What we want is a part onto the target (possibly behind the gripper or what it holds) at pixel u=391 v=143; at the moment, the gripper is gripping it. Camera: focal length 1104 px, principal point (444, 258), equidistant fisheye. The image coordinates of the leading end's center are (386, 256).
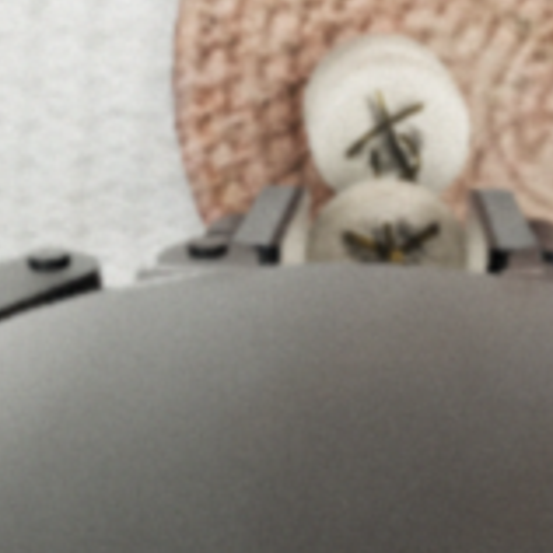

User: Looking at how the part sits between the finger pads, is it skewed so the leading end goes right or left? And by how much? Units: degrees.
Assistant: Can't tell exactly from this view: somewhere between 23 degrees left and 10 degrees right. I'd look again from closer, or from another side.
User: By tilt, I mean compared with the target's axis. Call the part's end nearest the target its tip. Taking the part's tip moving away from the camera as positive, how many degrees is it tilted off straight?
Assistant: 14°
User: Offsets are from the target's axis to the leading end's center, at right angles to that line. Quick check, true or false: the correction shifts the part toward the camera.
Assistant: True
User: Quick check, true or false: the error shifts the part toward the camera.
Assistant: False
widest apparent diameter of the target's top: 158 px
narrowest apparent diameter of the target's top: 143 px
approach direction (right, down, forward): [-0.10, -0.50, 0.86]
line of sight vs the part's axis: 16 degrees
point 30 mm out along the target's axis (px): (403, 234)
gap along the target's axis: 8 mm
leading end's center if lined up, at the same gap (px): (394, 166)
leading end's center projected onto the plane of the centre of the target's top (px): (384, 230)
